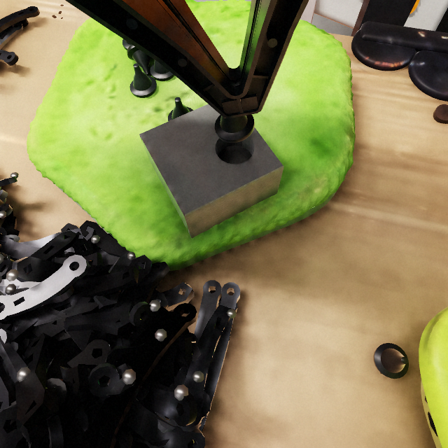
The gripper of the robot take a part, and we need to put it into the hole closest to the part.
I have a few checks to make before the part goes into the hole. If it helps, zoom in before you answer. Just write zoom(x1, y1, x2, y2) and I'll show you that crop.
zoom(190, 110, 290, 210)
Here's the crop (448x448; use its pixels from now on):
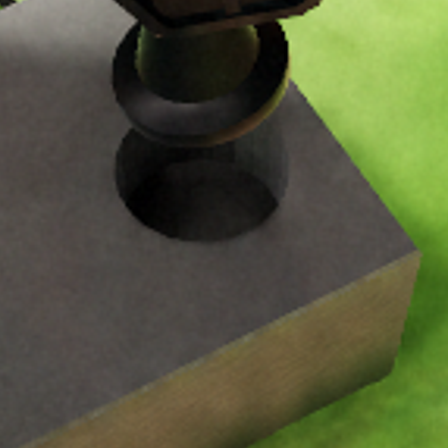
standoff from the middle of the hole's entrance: 14.5 mm
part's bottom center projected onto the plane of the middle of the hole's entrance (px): (203, 180)
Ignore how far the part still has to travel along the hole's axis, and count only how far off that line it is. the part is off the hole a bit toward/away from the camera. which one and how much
toward, 1.5 mm
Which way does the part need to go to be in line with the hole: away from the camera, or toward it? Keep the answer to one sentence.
It needs to go away from the camera.
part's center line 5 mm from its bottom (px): (194, 44)
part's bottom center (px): (203, 82)
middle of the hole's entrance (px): (202, 168)
